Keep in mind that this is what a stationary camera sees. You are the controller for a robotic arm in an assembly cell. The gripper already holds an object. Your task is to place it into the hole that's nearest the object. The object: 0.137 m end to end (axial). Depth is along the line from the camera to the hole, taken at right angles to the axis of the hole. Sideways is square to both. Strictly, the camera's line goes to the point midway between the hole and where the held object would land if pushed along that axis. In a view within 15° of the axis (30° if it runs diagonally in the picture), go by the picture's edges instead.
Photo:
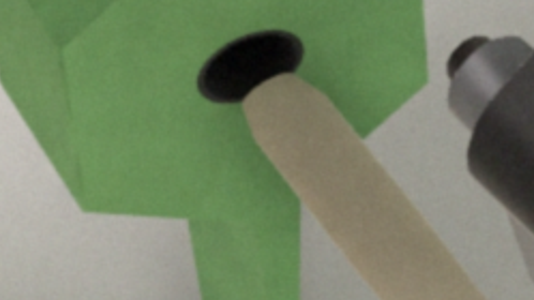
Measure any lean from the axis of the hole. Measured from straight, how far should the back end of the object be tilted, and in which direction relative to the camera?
17°, toward the camera
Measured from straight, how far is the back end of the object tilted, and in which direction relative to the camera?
17°, away from the camera
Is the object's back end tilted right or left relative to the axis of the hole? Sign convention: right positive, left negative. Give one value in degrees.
2
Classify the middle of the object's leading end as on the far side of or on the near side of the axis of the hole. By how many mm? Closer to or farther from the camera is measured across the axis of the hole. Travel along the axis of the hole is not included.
0.5 mm to the far side
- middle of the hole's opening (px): [250, 66]
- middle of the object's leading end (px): [265, 85]
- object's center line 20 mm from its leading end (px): [350, 194]
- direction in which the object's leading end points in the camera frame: [-0.54, -0.71, 0.45]
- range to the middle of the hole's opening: 50.2 cm
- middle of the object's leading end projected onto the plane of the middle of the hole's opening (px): [252, 68]
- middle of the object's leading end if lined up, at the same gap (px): [262, 83]
